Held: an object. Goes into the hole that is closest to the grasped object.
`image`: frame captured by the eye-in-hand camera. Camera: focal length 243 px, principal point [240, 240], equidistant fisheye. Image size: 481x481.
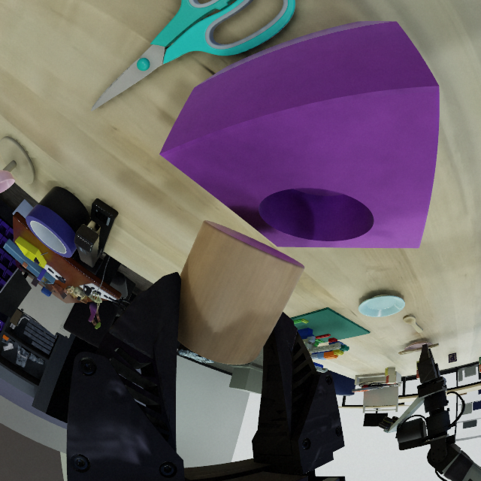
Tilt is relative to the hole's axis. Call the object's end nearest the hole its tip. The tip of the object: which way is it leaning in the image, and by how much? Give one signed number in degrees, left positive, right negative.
-15°
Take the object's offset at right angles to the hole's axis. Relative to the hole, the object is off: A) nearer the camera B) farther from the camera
B
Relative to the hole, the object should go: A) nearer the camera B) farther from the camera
A
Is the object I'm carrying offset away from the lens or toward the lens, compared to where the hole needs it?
It's offset away from the lens.
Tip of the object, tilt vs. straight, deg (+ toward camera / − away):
19°
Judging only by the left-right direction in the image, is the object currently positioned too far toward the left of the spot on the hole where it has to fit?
Yes
